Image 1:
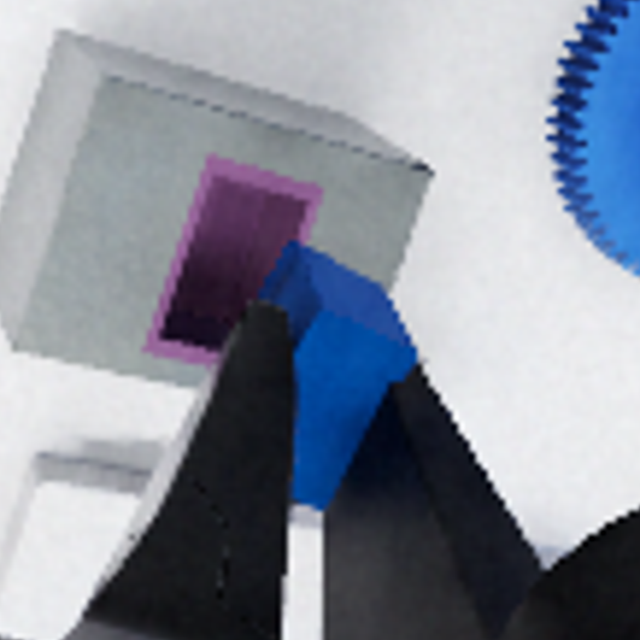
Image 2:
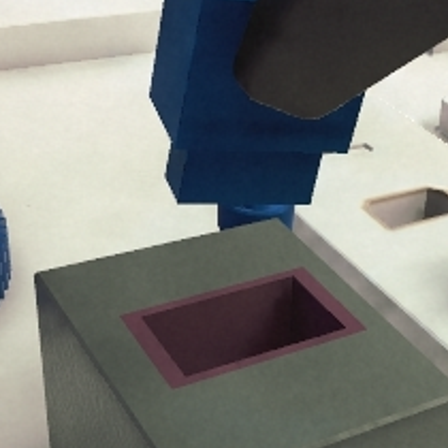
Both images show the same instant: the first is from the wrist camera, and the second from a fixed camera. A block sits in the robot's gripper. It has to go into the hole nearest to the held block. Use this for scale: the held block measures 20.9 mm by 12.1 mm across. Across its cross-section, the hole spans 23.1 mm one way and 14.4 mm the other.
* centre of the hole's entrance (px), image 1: (234, 269)
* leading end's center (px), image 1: (284, 308)
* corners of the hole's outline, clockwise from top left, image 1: (213, 174), (312, 201), (255, 360), (157, 338)
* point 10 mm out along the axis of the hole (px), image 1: (256, 294)
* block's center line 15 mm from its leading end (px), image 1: (304, 365)
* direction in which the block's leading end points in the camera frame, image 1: [-0.16, -0.35, 0.92]
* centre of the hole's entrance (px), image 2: (243, 322)
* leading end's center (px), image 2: (235, 186)
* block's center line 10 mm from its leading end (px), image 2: (252, 112)
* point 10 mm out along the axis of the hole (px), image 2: (245, 257)
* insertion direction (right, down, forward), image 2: [-0.10, 0.84, 0.53]
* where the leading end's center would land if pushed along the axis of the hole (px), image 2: (232, 327)
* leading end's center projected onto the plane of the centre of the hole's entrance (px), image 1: (237, 255)
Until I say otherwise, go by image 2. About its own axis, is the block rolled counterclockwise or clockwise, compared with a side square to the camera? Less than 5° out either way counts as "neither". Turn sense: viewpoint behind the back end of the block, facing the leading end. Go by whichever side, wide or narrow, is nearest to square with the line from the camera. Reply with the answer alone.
counterclockwise
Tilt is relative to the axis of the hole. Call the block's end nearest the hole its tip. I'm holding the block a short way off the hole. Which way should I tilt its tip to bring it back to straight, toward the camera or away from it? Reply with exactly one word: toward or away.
toward
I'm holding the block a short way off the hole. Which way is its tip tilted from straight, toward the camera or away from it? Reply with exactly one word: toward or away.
away
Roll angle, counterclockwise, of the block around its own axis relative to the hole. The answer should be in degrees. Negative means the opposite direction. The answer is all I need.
-8
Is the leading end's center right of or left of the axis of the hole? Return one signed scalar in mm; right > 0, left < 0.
-1.5
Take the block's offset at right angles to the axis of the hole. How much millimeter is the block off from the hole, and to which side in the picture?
1.5 mm to the left
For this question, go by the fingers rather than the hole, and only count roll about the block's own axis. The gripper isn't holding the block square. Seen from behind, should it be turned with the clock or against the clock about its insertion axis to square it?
It should be turned against the clock.
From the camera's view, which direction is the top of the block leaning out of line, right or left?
Right
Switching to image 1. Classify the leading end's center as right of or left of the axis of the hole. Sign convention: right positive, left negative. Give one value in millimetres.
0.3
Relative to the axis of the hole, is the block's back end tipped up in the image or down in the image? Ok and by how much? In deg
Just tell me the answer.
4° down
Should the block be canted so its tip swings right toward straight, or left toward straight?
Left
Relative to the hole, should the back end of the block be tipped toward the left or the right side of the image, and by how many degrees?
Toward the right side, 9 degrees
